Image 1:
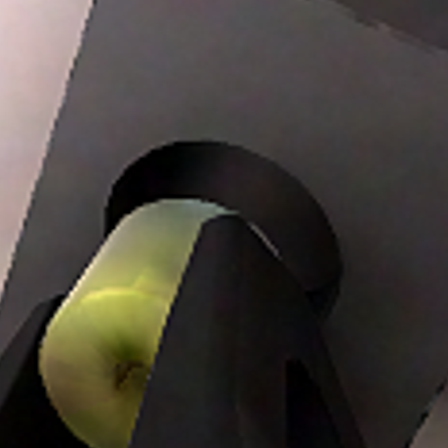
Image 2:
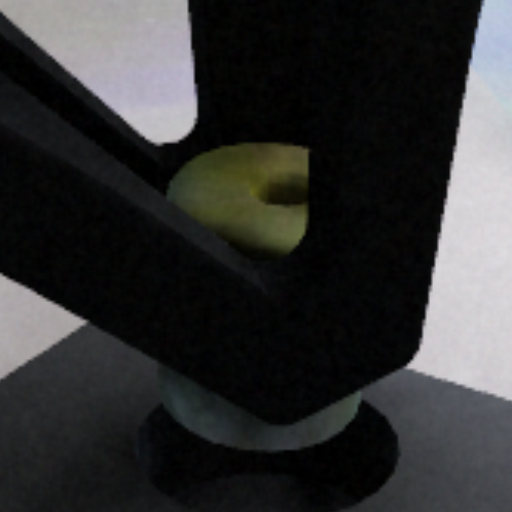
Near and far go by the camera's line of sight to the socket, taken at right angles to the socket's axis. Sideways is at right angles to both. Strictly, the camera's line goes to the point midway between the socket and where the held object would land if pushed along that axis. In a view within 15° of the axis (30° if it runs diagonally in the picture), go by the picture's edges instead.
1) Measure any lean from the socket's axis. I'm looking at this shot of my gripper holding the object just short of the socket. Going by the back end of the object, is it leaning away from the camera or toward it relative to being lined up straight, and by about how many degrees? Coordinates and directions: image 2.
Toward the camera, 5°
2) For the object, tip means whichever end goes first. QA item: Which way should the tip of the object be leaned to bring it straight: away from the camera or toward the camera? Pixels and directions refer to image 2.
The tip should be leaned 5° toward the camera.
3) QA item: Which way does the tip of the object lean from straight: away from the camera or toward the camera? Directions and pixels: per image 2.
The tip leans 5° away from the camera.
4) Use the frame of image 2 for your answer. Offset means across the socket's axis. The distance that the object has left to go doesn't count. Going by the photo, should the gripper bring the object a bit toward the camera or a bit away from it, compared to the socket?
A bit toward the camera, 1.2 mm.
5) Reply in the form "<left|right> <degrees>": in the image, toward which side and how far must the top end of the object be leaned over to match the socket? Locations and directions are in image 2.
left 5
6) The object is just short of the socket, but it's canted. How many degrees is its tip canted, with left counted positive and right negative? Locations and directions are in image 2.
+5°
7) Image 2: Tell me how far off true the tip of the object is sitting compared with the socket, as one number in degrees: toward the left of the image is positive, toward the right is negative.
5°
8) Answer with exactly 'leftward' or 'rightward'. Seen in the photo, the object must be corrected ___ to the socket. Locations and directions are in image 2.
rightward
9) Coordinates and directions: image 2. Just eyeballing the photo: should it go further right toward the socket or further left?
It should go further right.
